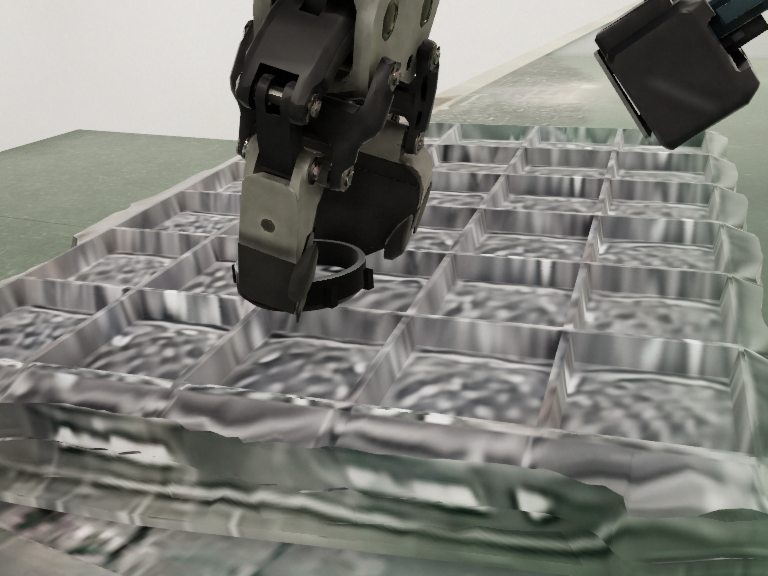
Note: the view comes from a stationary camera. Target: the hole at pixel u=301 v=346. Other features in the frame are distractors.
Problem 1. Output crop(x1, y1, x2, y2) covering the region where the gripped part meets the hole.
crop(40, 140, 460, 560)
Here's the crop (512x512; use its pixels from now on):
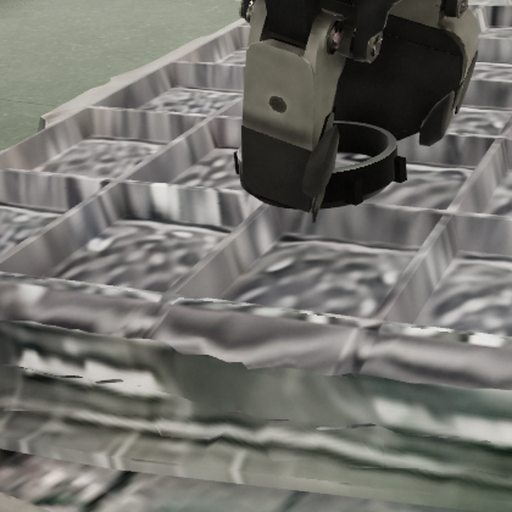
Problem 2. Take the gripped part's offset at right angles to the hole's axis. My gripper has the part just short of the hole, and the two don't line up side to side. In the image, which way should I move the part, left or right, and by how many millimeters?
Left, 1.9 mm
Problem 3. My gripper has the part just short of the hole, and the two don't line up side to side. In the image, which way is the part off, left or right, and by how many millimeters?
Right, 1.9 mm
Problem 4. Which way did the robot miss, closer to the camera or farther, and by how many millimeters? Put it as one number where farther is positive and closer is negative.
+21.4 mm
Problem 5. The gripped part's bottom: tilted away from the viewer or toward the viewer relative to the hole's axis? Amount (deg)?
Toward, 1°
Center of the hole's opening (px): (318, 251)
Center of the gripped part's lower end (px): (320, 183)
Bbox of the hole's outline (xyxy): [174, 198, 444, 319]
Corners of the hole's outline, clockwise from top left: (174, 294), (277, 198), (444, 214), (371, 319)
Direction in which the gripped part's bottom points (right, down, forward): [0.04, 0.93, 0.36]
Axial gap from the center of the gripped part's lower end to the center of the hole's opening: 12.2 mm
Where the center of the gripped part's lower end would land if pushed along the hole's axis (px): (323, 220)
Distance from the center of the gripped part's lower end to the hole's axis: 21.5 mm
